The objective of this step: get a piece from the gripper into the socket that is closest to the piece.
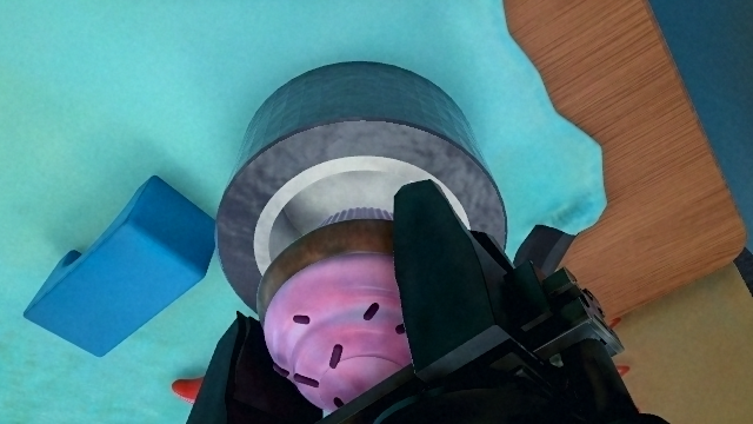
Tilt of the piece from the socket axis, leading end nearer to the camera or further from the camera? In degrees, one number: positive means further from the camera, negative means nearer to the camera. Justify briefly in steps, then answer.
Leading end at (364, 250)
30 mm back along its center line: (365, 330)
If it were straight, that would be at (367, 333)
The difference has a component of 2.2 px nearer to the camera
At about 2.95 px/mm, that's 2.2 / 2.95 = 0.7 mm
Its back end leans asin(0.7 / 30) = 1° that way, so its leading end points further from the camera
So: 1
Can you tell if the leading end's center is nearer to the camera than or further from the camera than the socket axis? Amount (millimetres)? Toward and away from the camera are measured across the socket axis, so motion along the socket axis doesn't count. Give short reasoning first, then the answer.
Leading end at (364, 250), socket at (363, 251)
Gap along the axis ≈ 2.9 mm
Pushed straight in, it lands at (363, 243)
Its miss has a component of 7.5 px nearer to the camera
Scale that way ≈ 2.72 px/mm
Offset = 7.5 / 2.72 = 2.8 mm
So: Nearer, 2.8 mm
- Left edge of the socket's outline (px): (268, 255)
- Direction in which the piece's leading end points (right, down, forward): [-0.03, -0.56, 0.83]
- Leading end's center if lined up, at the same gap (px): (363, 258)
